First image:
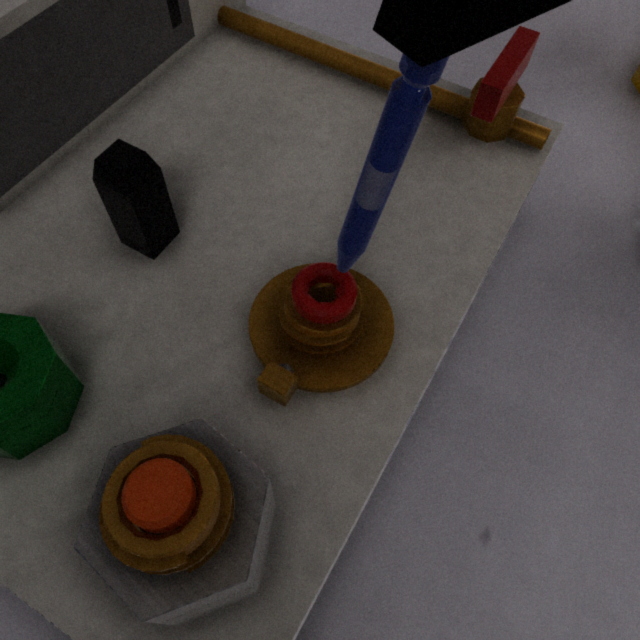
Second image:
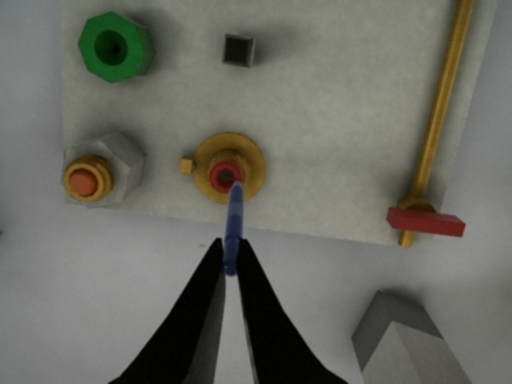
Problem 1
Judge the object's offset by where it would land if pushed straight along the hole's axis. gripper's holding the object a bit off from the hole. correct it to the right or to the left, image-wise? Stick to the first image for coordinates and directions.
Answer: to the left
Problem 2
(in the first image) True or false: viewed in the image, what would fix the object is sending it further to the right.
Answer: False
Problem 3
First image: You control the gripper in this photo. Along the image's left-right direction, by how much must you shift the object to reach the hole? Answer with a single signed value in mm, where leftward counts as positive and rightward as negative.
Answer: +4.5 mm
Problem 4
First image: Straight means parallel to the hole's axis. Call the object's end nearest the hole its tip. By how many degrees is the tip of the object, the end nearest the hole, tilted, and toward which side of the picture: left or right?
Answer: 9° to the left
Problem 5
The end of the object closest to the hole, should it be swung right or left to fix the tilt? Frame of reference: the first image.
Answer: It should be swung right.
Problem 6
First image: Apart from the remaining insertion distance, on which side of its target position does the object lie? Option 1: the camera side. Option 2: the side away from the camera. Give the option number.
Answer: 2
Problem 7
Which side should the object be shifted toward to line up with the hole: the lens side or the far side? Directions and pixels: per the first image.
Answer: the lens side
